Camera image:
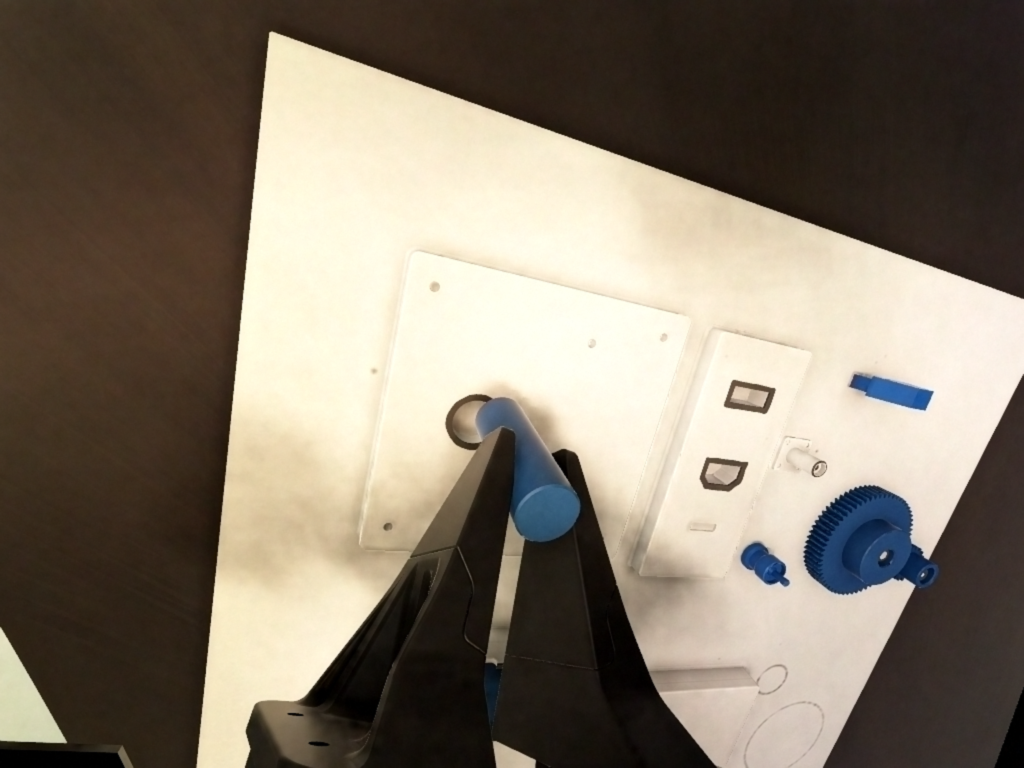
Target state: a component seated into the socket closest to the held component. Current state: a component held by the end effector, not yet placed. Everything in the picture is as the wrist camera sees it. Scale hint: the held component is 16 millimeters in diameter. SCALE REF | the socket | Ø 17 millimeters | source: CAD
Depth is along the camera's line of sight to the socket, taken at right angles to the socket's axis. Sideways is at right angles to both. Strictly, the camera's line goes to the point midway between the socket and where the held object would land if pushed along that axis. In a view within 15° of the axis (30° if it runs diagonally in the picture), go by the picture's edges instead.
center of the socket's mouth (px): x=475, y=422
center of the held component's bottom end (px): x=499, y=419
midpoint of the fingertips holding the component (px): x=524, y=442
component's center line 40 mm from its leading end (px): x=536, y=491
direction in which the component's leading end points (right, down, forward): [-0.25, -0.38, 0.89]
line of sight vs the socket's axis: 24.0°
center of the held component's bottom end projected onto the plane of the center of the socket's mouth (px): x=486, y=399
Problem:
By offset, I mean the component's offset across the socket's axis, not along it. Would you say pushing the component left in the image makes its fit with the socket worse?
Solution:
No
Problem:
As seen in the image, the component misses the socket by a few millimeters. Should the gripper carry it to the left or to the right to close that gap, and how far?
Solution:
To the left, 7.7 mm
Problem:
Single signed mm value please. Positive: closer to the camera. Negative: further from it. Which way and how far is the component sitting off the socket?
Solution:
5.7
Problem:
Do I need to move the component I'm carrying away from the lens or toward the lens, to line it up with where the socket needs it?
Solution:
I need to move it away from the lens.
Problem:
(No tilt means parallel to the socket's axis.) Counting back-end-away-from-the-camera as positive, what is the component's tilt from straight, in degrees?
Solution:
5.1 degrees
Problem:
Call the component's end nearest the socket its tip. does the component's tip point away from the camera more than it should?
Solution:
no
